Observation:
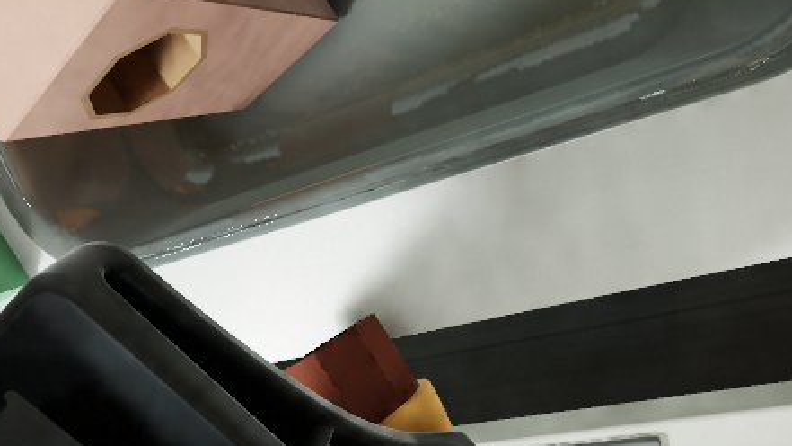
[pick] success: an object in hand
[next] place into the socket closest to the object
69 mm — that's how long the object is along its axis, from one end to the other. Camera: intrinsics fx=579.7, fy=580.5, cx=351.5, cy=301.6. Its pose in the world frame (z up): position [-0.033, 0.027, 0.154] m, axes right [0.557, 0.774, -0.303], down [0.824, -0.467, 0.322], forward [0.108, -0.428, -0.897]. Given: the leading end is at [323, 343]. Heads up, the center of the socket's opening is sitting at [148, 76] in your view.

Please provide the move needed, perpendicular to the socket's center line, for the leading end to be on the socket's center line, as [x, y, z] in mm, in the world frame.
[0.0, 1.7, -0.7]
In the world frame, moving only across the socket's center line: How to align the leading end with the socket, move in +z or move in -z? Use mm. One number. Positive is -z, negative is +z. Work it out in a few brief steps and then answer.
Move right ≈ 1.8 mm, along [0.00, 0.87, -0.50]
Move away from the camera ≈ -0.2 mm, along [0.00, -0.50, -0.87]
z: 1.8 × -0.5 + -0.2 × -0.87 = -0.7 mm
Final answer: 0.7
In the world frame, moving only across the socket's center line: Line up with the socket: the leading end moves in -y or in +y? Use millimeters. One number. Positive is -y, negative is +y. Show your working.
Move right ≈ 1.8 mm, along [0.00, 0.87, -0.50]
Move away from the camera ≈ -0.2 mm, along [0.00, -0.50, -0.87]
y: 1.8 × 0.87 + -0.2 × -0.5 = 1.7 mm
Final answer: -1.7
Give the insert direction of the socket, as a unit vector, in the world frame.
[-1.00, 0.00, 0.00]
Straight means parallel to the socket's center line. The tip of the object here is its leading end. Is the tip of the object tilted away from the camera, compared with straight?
Yes
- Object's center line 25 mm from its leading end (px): [375, 420]
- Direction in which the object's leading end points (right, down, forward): [-0.56, -0.83, 0.02]
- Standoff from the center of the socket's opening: 81.5 mm
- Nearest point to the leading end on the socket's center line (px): [328, 339]
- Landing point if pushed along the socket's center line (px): [142, 80]
